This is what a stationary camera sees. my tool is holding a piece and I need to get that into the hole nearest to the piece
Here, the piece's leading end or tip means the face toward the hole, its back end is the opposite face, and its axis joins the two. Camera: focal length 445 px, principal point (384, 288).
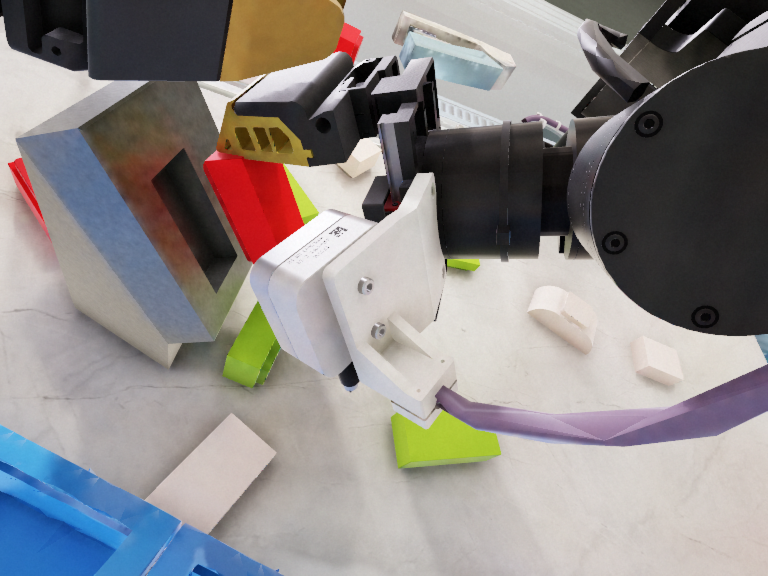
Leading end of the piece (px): (238, 204)
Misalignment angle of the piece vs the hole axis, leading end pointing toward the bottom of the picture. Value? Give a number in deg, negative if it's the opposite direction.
-4
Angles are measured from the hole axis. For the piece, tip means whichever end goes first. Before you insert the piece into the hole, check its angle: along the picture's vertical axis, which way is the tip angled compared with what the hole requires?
Up
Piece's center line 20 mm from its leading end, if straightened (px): (274, 200)
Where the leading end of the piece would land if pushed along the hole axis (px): (217, 207)
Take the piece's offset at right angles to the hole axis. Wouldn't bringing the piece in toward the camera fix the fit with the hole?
Yes
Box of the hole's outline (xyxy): [150, 147, 237, 294]
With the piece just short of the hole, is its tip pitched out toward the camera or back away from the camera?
Back away from the camera
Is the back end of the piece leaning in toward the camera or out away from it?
toward
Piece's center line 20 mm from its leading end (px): (272, 202)
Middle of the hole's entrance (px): (200, 223)
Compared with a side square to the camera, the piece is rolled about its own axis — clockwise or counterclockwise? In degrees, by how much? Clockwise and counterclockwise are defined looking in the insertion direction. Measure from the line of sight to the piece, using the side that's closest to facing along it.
Counterclockwise, 30 degrees
